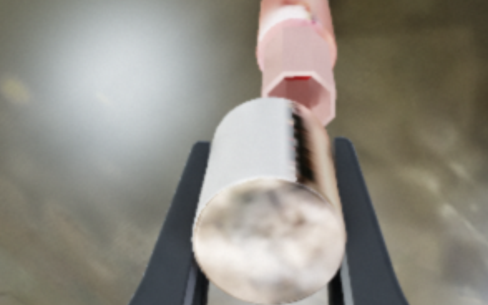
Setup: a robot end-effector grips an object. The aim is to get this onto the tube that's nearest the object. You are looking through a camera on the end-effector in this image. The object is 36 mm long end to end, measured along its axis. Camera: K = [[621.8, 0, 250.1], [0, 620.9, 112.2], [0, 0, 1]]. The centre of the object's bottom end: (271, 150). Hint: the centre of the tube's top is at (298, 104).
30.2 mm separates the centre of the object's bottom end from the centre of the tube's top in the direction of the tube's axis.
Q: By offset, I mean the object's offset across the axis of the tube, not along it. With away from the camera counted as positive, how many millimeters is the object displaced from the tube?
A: -5 mm
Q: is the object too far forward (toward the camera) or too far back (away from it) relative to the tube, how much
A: too far forward, 5 mm
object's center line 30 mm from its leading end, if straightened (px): (267, 241)
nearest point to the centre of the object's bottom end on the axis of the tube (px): (301, 168)
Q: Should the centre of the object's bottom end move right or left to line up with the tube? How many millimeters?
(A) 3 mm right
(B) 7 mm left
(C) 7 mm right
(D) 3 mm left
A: C
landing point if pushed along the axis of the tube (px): (273, 89)
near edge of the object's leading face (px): (270, 95)
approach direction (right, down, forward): [0.05, -0.48, 0.87]
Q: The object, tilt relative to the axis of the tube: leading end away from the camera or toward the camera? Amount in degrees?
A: away, 6°
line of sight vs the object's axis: 26°
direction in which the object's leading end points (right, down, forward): [0.04, -0.39, 0.92]
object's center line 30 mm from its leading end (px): (269, 226)
